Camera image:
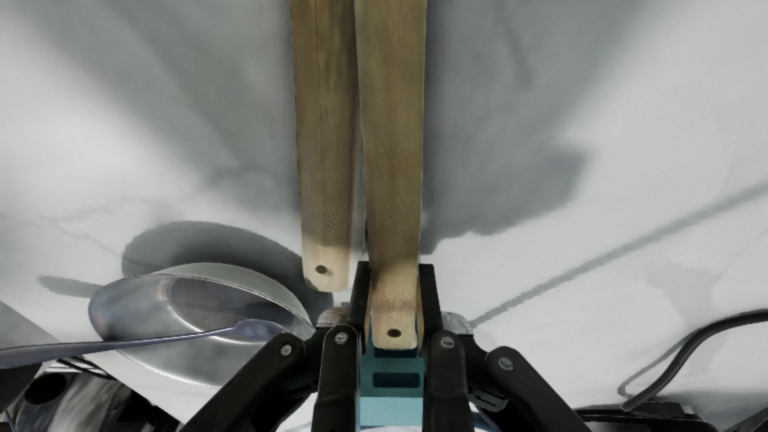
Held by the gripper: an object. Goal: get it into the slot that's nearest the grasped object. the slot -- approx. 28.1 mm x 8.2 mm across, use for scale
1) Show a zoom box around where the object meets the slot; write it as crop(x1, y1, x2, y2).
crop(300, 220, 450, 370)
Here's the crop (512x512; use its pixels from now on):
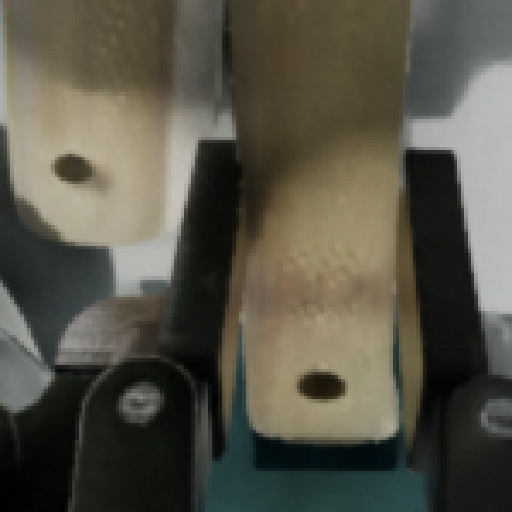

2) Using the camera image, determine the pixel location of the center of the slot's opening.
(326, 448)

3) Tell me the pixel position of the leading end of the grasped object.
(324, 430)

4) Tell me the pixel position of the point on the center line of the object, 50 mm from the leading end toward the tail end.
(324, 247)

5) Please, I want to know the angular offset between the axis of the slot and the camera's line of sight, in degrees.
27°

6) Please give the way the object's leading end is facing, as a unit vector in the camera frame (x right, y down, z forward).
[0.02, 0.83, 0.56]

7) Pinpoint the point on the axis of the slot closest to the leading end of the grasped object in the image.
(326, 439)

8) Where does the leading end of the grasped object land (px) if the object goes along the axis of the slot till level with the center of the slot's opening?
(324, 439)

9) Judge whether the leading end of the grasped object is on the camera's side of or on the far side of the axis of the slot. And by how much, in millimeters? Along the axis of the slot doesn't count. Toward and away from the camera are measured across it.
far side, 2 mm

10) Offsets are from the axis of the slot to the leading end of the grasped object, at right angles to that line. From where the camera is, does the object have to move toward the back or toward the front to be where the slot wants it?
front

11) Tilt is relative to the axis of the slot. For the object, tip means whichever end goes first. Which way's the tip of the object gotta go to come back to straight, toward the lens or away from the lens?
Away

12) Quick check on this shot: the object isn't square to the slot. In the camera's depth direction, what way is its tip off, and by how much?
Toward the camera, 2°

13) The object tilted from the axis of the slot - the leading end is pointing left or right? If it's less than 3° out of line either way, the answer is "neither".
neither

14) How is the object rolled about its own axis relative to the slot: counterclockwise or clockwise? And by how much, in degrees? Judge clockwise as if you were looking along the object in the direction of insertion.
clockwise, 2°
